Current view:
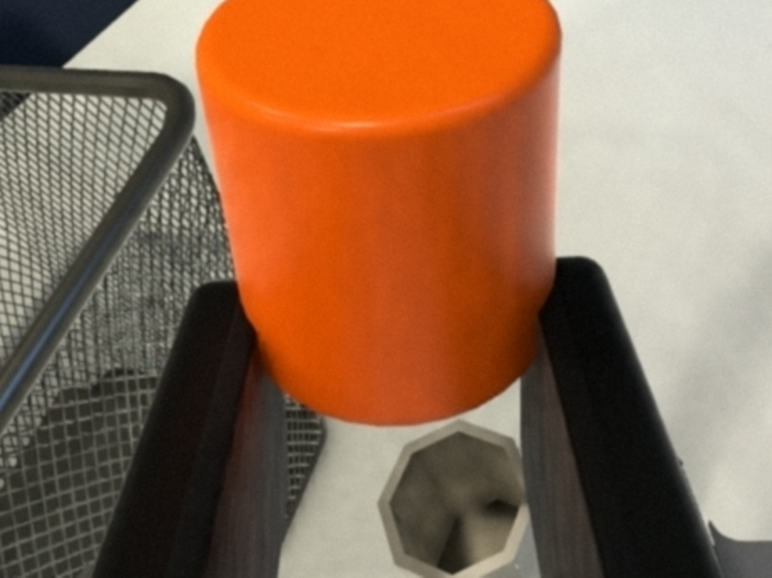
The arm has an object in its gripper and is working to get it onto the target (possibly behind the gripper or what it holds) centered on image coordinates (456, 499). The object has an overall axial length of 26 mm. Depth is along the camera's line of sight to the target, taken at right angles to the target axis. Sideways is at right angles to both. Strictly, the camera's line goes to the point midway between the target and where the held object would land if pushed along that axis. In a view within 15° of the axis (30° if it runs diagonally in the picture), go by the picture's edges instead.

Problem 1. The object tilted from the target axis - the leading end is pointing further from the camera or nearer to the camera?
Nearer

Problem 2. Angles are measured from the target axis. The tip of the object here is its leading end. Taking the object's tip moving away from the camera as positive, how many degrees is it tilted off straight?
-3°

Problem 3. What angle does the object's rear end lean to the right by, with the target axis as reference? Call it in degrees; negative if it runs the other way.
18

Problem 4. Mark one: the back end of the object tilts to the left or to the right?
right
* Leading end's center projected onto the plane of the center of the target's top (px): (528, 531)
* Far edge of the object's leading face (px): (340, 218)

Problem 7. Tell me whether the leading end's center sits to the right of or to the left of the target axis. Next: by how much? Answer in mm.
5.1 mm right

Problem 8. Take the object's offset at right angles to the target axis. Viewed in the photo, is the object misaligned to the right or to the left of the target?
Right
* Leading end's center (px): (400, 305)
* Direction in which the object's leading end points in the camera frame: [0.05, 0.86, 0.51]

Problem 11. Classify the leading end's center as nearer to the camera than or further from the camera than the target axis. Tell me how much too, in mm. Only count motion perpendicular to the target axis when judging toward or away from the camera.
8.0 mm nearer
